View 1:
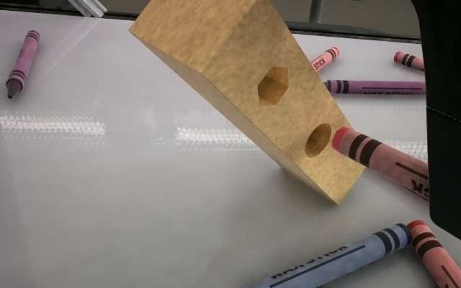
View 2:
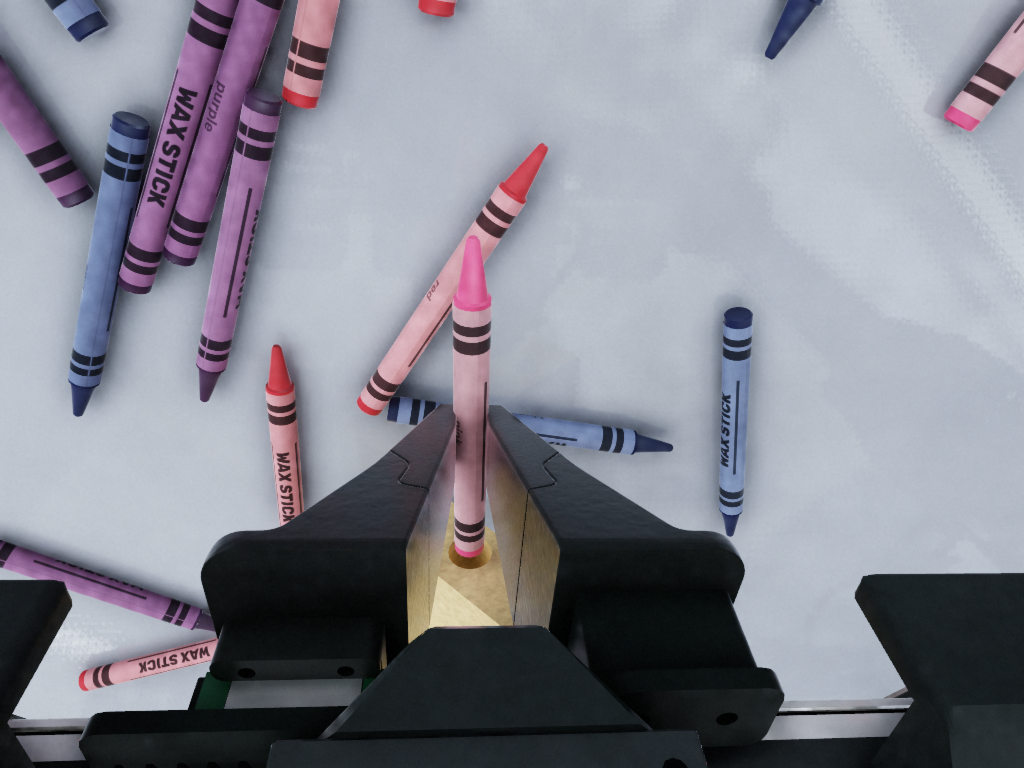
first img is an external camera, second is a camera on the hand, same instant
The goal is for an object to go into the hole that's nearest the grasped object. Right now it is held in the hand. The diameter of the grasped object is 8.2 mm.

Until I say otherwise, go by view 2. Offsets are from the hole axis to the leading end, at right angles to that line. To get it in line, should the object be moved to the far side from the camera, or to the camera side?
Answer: To the far side from the camera, 4.6 mm.

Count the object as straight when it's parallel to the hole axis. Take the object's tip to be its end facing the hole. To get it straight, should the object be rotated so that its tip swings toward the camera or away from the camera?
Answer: Toward the camera

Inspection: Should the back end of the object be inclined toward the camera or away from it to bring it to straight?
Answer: The back end should be inclined 3° away from the camera.

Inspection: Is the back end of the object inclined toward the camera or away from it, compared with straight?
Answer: The back end is inclined 3° toward the camera.
